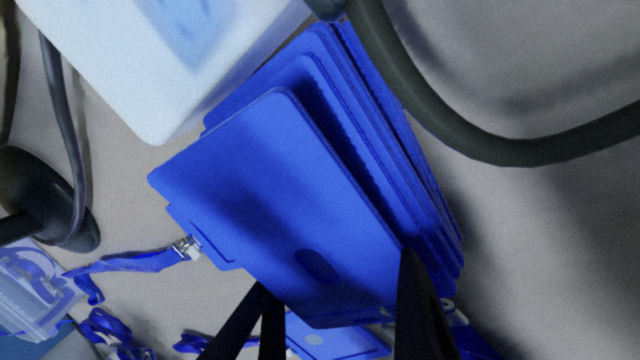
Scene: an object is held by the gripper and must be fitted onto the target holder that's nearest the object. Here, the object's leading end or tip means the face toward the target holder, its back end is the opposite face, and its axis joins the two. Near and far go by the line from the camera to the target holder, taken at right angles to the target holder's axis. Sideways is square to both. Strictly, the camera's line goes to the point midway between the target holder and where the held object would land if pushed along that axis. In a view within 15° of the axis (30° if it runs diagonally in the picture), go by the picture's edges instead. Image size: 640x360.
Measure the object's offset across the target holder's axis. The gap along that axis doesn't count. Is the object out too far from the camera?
Yes
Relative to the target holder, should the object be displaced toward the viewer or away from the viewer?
Toward the viewer
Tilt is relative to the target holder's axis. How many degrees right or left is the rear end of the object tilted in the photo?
11° right.
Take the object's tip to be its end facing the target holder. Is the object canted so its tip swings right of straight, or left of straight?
Left
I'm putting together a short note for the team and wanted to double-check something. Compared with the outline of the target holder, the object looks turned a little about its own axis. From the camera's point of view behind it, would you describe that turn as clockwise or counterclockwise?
Clockwise
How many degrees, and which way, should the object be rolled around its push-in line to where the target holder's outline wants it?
3° counterclockwise.
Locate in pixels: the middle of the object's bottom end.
(305, 242)
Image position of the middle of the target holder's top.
(321, 214)
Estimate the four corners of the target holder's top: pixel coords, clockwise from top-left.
(194, 137), (305, 46), (461, 298), (330, 305)
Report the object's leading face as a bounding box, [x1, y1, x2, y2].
[149, 79, 447, 322]
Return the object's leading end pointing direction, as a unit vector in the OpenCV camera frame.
[0.22, -0.61, 0.76]
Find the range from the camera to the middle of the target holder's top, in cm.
12.6 cm
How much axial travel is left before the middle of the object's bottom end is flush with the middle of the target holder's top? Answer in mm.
14.0 mm
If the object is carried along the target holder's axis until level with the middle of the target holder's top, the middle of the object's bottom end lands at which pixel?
(319, 220)
